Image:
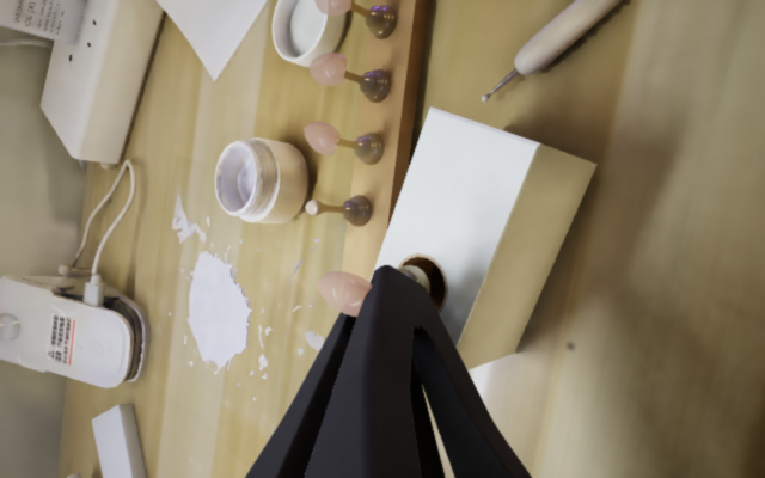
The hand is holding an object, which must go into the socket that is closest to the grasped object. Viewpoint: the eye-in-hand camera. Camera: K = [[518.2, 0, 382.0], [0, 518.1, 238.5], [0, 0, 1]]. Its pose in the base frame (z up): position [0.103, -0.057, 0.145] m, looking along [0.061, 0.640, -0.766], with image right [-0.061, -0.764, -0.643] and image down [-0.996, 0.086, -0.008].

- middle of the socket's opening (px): [419, 287]
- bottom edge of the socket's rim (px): [423, 318]
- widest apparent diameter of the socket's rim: 62 px
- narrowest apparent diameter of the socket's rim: 49 px
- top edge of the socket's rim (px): [415, 256]
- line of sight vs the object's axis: 33.5°
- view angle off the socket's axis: 36.2°
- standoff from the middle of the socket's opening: 3.9 mm
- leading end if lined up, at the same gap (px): [410, 288]
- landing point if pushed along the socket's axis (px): [420, 287]
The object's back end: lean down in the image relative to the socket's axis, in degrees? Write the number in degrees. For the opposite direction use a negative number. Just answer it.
-0.4
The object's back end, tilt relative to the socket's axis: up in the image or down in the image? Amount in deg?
0.4° up
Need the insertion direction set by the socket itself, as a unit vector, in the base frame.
[0.00, 0.00, -1.00]
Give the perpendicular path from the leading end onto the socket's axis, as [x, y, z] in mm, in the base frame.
[-0.1, 0.4, 0.0]
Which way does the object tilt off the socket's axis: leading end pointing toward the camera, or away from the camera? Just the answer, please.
away
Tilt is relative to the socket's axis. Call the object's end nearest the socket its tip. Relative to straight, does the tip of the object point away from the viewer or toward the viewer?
away
